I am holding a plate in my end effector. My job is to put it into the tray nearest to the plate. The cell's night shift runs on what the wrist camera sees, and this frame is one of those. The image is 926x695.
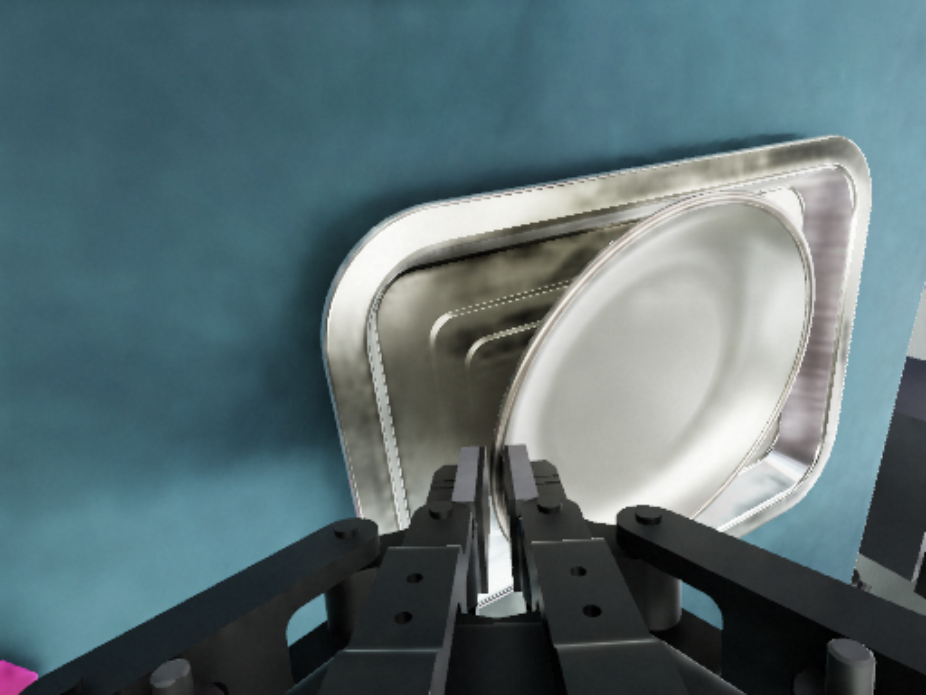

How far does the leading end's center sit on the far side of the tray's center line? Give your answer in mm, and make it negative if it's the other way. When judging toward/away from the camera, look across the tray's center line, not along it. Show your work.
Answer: Leading end at x=640, y=385, tray at x=664, y=406
Gap along the axis ≈ 11.7 mm
Pushed straight in, it lands at x=616, y=375
Its miss has a component of 56.5 px nearer to the camera
Scale that way ≈ 1.79 px/mm
Offset = 56.5 / 1.79 = 31.6 mm
Answer: -31.6

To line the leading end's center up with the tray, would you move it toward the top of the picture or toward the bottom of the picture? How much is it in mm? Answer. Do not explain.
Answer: down, 3.3 mm

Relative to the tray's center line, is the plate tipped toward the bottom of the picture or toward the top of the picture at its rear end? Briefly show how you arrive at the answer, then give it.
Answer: Leading end at x=640, y=385
10 mm back along its center line: x=662, y=400
If it were straight, that would be at x=662, y=396
The difference has a component of 3.7 px toward the bottom of the picture
At about 3.07 px/mm, that's 3.7 / 3.07 = 1.2 mm
Its rear end leans asin(1.2 / 10) = 7° that way, so its leading end points toward the top of the picture
Answer: down

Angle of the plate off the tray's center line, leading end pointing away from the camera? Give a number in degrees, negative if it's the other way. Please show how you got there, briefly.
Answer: Leading end at x=640, y=385
10 mm back along its center line: x=662, y=400
If it were straight, that would be at x=662, y=396
The difference has a component of 1.7 px further from the camera
At about 1.98 px/mm, that's 1.7 / 1.98 = 0.9 mm
Its rear end leans asin(0.9 / 10) = 5° that way, so its leading end points nearer to the camera
Answer: -5

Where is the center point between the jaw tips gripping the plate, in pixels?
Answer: x=496, y=488

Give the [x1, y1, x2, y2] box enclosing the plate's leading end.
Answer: [525, 251, 738, 500]
